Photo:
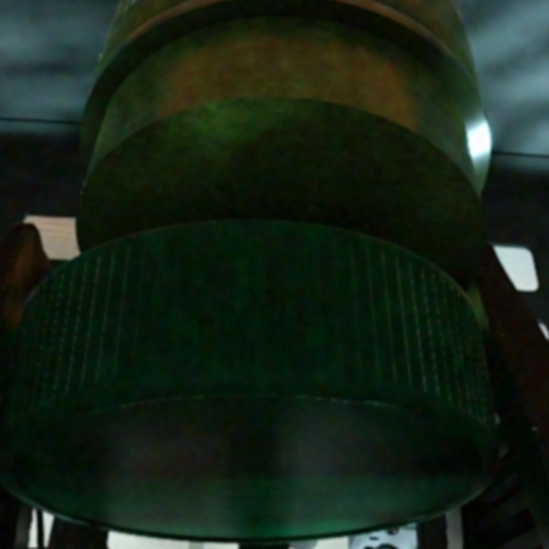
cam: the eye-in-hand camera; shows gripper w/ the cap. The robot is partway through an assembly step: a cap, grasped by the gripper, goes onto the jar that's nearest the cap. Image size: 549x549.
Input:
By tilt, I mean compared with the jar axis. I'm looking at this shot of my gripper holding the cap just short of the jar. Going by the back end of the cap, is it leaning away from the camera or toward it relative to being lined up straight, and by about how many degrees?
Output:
Away from the camera, 5°
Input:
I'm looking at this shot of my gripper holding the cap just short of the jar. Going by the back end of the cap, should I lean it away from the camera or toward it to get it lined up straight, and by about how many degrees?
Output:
Toward the camera, 5°
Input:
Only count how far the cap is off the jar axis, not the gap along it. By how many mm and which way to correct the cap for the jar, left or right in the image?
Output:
3.5 mm right
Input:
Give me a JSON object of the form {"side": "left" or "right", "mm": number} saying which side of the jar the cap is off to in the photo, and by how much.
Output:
{"side": "left", "mm": 3.5}
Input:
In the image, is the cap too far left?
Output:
Yes
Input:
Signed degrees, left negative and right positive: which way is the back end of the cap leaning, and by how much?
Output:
+3°
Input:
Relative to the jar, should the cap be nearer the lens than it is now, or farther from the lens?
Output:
Nearer
